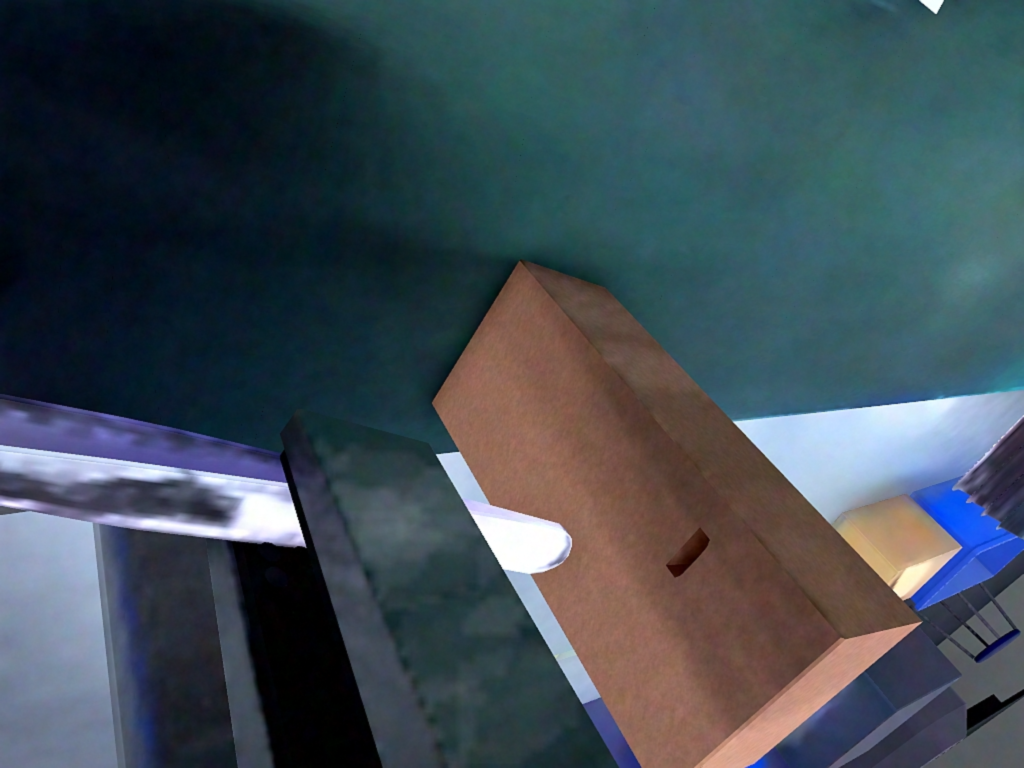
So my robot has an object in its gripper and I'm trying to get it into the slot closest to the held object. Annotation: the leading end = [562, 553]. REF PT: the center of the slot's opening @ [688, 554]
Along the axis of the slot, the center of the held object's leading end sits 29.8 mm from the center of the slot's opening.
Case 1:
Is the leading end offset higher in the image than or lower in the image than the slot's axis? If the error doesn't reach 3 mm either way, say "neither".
neither
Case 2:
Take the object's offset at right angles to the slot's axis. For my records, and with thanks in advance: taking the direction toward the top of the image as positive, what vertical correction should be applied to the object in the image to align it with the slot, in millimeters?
-0.9 mm
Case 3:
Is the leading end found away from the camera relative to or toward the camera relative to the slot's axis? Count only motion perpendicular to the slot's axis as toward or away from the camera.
away
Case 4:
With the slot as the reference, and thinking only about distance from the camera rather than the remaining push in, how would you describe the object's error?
Further from the camera than the target
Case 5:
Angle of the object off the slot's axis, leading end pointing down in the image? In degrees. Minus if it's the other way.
+8
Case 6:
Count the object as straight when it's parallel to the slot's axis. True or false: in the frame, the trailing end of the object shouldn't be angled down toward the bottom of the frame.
False
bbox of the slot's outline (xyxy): [666, 527, 708, 577]
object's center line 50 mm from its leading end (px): [307, 505]
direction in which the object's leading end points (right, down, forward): [0.72, 0.27, 0.64]
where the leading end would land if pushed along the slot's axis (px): [663, 550]
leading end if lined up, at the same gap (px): [587, 557]
